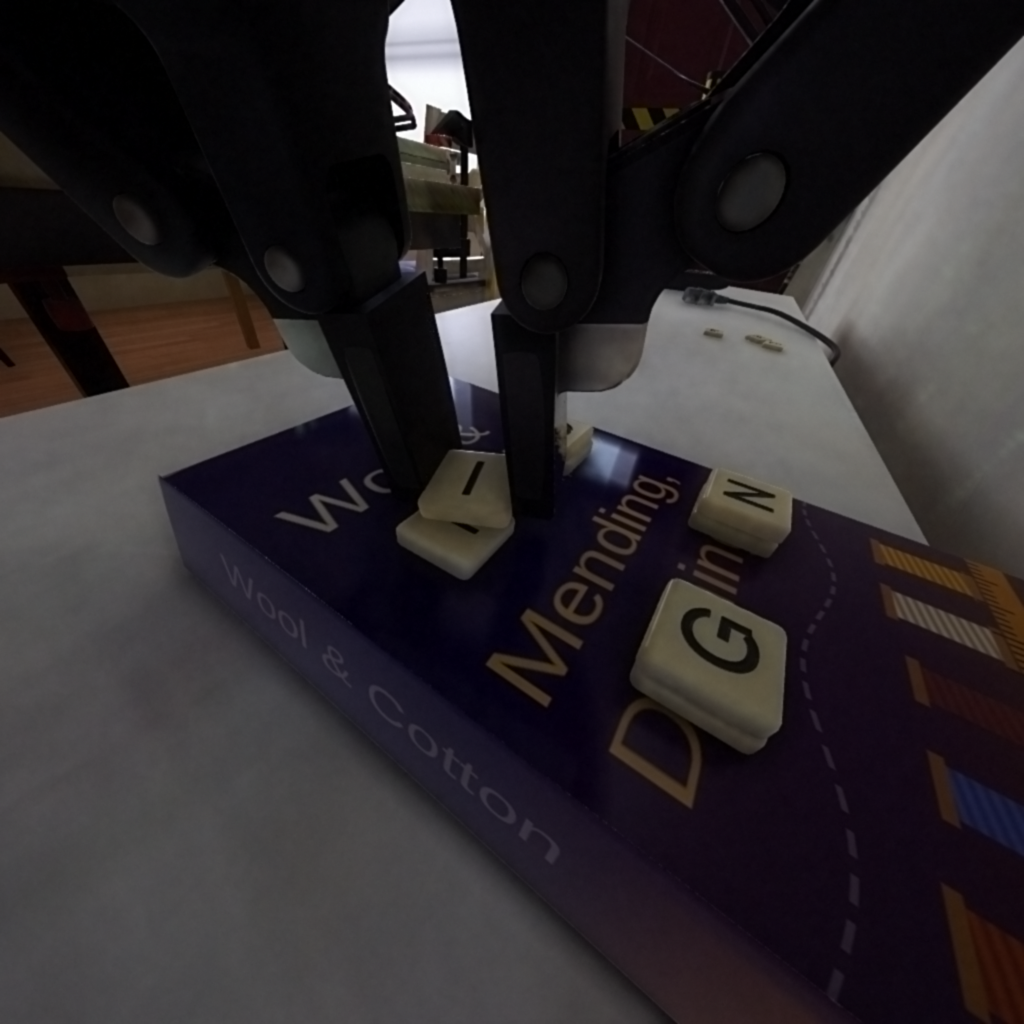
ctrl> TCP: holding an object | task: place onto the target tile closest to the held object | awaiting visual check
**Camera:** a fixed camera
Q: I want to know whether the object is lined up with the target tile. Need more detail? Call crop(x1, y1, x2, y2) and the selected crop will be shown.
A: crop(360, 430, 580, 650)
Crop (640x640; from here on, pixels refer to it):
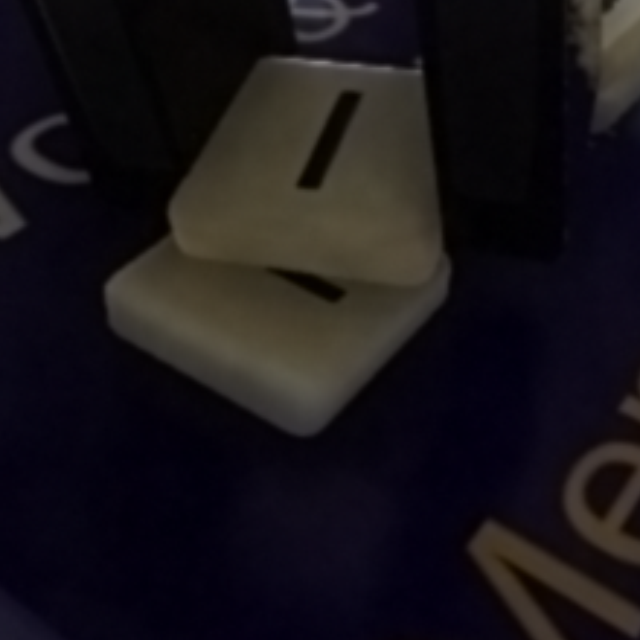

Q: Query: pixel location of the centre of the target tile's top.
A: (283, 266)

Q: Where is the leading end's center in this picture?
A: (338, 181)

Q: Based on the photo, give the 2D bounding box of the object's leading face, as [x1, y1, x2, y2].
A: [171, 92, 487, 291]

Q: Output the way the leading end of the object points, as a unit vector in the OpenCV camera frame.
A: [0.06, 0.70, 0.71]

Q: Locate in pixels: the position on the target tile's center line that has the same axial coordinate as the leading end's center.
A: (283, 224)

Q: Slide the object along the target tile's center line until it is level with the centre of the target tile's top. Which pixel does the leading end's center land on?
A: (336, 222)

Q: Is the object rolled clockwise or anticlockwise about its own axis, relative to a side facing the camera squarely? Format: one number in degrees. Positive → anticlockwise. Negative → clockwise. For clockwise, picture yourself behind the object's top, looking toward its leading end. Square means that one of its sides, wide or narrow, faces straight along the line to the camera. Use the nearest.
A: -24

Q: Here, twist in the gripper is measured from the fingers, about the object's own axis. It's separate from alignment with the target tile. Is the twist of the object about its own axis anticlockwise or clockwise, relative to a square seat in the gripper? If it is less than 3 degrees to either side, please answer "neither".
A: neither

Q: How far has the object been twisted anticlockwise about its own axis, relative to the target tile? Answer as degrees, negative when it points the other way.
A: 18

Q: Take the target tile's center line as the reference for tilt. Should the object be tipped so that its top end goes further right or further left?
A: right

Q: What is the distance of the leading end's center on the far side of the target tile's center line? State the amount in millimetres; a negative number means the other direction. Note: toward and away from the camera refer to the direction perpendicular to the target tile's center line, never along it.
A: 5

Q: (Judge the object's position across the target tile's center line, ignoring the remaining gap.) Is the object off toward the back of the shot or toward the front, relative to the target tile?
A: Toward the back

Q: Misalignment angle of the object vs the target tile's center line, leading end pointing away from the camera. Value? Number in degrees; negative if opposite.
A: 5

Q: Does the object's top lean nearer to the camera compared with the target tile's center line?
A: Yes

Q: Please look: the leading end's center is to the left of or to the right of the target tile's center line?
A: Right

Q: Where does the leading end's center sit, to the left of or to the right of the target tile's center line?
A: Right
